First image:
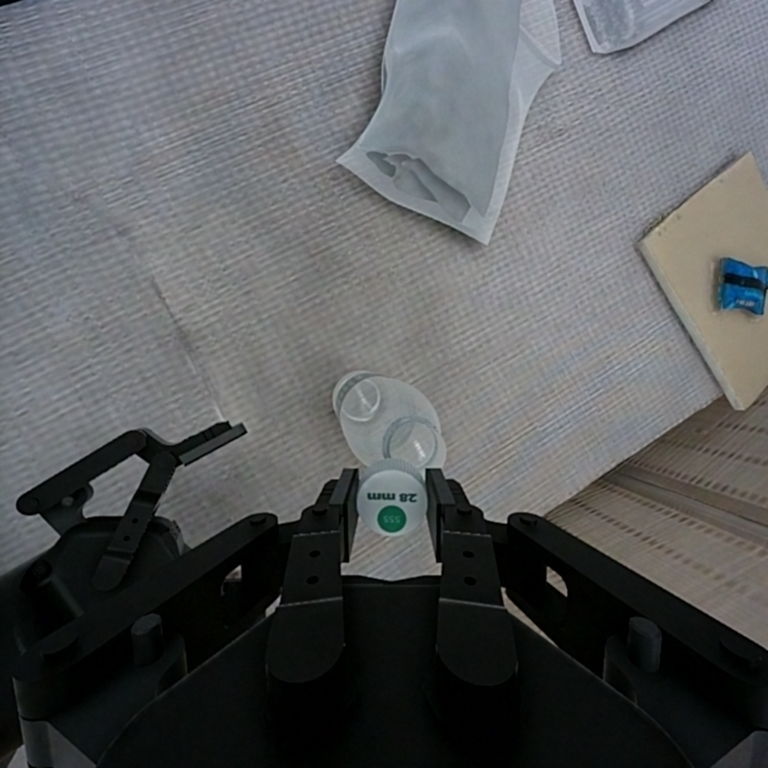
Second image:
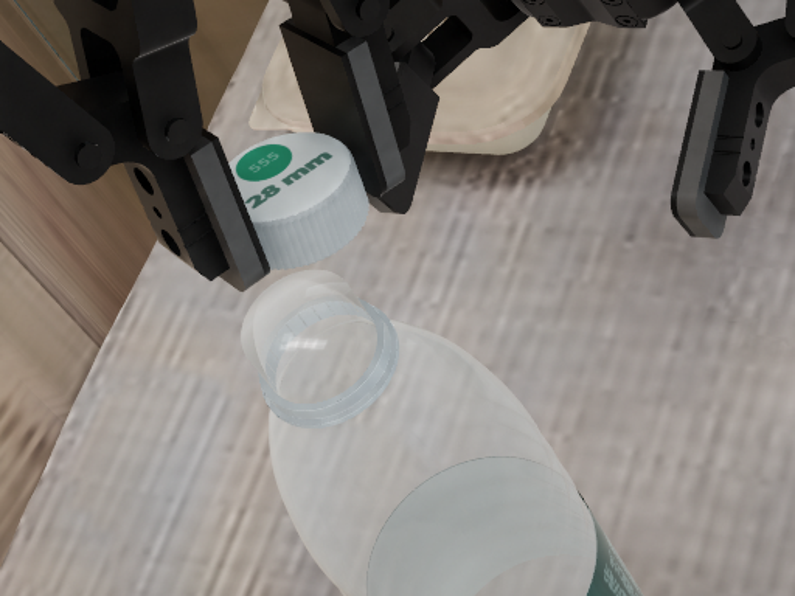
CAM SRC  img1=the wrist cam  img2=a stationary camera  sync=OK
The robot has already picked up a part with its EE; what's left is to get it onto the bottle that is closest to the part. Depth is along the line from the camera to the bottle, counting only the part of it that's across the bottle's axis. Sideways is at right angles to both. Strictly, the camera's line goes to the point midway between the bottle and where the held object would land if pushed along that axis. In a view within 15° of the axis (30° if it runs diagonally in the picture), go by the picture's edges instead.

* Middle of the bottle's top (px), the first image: (421, 453)
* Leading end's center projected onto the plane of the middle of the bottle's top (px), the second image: (310, 237)
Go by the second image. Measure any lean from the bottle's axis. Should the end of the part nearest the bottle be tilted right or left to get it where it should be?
right
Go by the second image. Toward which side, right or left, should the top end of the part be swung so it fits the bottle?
left
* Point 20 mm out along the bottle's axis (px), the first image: (435, 465)
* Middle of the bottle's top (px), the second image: (297, 320)
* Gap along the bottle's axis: 6 mm
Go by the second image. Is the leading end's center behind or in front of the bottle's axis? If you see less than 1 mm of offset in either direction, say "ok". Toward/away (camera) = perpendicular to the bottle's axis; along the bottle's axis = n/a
Behind
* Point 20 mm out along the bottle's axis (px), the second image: (256, 264)
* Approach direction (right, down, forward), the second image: [0.37, 0.56, 0.74]
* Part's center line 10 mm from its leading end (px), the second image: (286, 186)
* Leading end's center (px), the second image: (299, 222)
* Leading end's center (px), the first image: (392, 490)
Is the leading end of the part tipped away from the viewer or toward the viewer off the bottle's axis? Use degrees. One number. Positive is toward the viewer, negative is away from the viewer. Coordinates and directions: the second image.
+6.3
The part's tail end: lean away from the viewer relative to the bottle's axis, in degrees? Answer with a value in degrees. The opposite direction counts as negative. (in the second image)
+6.3
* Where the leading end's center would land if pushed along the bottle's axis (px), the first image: (389, 485)
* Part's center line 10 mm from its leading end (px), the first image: (392, 499)
